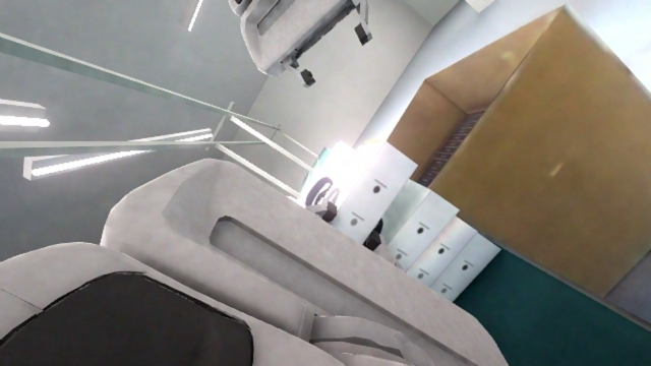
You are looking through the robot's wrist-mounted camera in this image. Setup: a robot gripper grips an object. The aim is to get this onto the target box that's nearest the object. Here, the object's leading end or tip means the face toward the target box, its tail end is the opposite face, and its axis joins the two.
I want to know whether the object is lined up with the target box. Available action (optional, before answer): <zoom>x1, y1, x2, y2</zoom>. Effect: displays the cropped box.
<zoom>200, 16, 550, 366</zoom>
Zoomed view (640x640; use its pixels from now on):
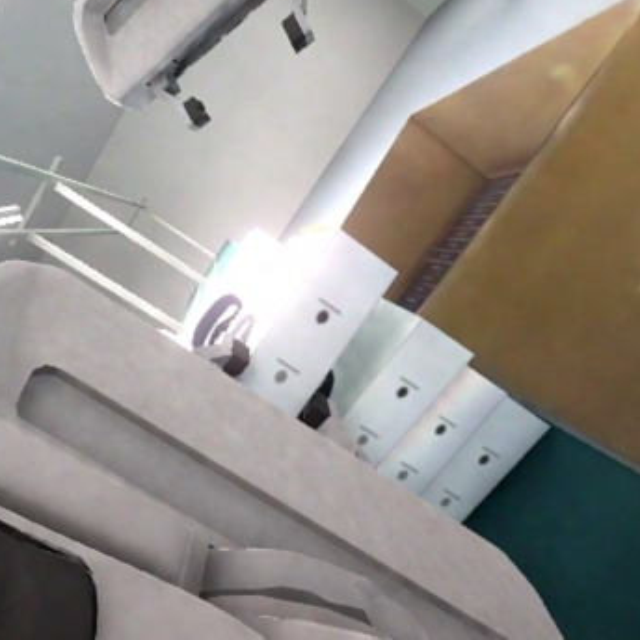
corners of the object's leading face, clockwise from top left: (331, 267), (398, 272), (194, 562), (194, 465)
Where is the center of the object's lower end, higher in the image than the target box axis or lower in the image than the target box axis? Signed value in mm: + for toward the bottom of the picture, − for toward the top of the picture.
0.7
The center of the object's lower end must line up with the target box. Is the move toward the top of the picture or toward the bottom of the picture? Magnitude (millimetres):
0.7 mm up
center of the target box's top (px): (302, 405)
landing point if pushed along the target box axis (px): (314, 414)
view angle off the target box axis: 64°
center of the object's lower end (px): (274, 389)
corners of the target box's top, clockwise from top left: (359, 286), (422, 317), (231, 554), (228, 460)
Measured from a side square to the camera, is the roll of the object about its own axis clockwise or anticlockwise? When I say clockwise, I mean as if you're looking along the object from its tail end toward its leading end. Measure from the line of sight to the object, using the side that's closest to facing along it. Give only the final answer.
clockwise
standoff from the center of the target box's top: 27.8 mm
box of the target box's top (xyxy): [228, 286, 422, 554]
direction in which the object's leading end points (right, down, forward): [0.82, 0.55, 0.15]
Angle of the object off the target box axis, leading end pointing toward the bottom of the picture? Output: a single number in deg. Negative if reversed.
1
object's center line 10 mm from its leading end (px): (259, 380)
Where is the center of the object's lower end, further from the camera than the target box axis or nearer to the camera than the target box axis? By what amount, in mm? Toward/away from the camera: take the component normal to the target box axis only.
Can't tell exactly from this view: somewhere between 22.0 mm nearer and 11.0 mm nearer. I'd look again from closer, or from another side.
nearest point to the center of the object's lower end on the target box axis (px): (265, 383)
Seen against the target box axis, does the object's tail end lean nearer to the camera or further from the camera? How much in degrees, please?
0°
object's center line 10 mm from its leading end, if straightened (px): (259, 380)
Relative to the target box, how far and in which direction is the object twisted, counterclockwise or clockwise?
It's twisted 7° counterclockwise.
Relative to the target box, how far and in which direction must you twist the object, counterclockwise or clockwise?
Twist it 7° clockwise.
